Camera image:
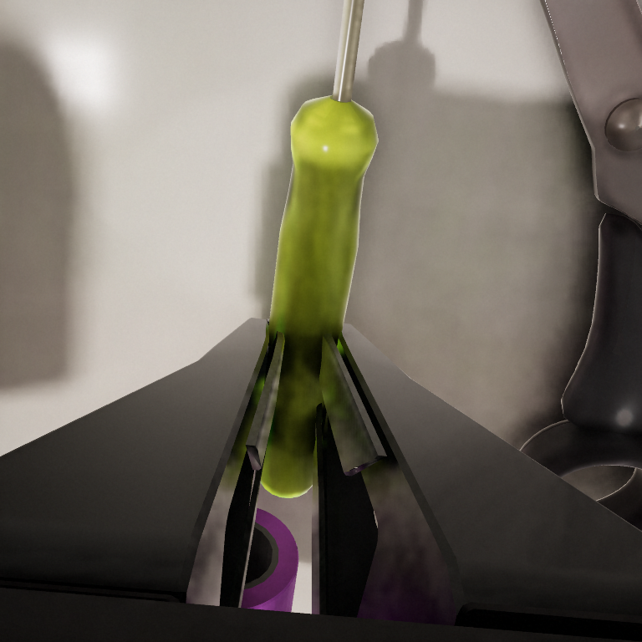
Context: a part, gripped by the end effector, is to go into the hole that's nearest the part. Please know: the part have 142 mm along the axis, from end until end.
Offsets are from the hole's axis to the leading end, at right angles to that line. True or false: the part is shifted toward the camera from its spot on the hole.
False

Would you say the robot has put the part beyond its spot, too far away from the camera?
Yes

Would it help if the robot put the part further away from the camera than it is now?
No

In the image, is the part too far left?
No
